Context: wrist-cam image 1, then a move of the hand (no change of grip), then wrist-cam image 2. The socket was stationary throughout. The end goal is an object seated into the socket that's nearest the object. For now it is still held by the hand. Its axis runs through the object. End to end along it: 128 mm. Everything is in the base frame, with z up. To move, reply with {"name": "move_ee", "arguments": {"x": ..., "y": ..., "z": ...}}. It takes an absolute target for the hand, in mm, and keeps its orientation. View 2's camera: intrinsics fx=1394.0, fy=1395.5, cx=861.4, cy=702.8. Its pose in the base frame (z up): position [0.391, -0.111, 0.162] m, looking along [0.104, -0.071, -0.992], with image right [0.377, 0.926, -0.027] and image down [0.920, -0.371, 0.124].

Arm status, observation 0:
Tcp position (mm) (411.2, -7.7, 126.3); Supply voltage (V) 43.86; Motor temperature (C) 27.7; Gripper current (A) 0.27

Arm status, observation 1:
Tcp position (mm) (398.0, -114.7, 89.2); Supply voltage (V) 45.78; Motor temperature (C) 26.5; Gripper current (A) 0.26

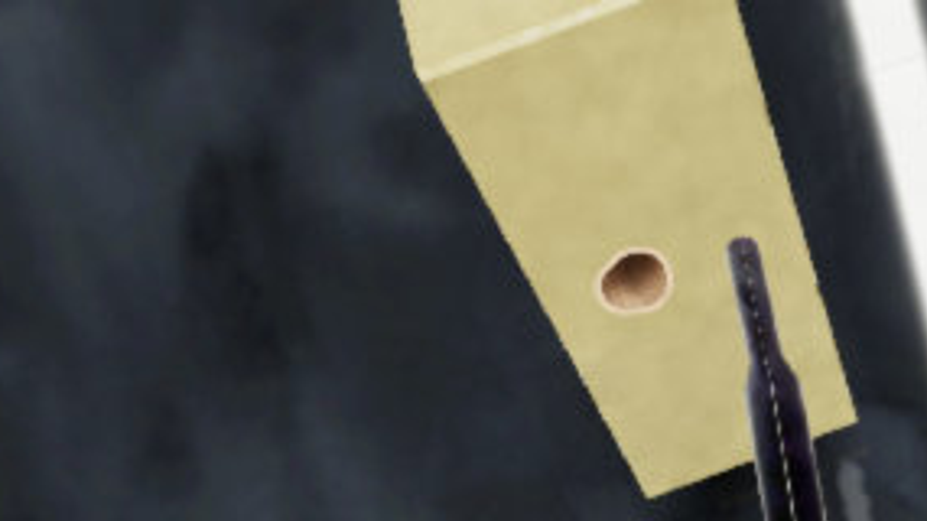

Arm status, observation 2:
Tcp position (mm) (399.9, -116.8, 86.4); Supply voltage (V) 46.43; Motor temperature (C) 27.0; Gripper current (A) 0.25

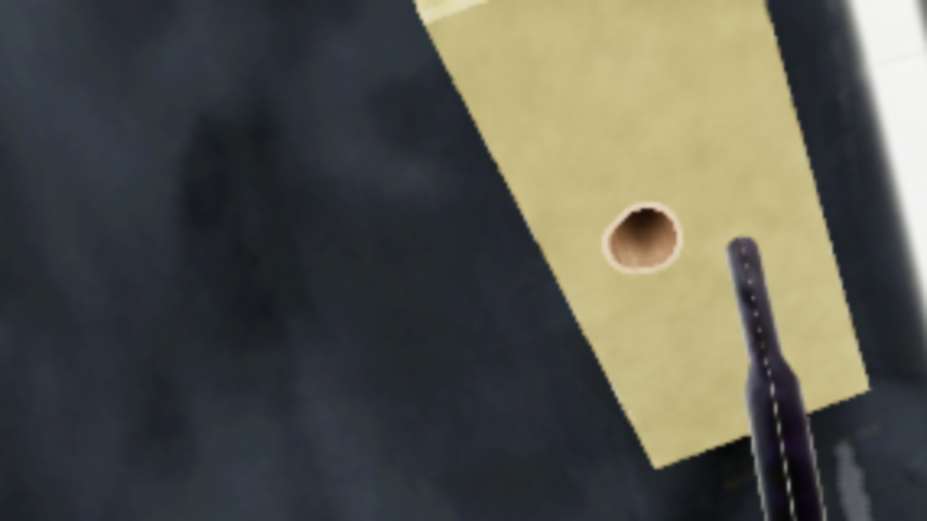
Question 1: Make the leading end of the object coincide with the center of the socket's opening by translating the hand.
{"name": "move_ee", "arguments": {"x": 393.5, "y": -123.6, "z": 71.7}}
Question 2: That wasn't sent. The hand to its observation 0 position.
{"name": "move_ee", "arguments": {"x": 411.2, "y": -7.7, "z": 126.3}}
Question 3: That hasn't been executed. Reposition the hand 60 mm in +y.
{"name": "move_ee", "arguments": {"x": 399.9, "y": -56.8, "z": 86.4}}
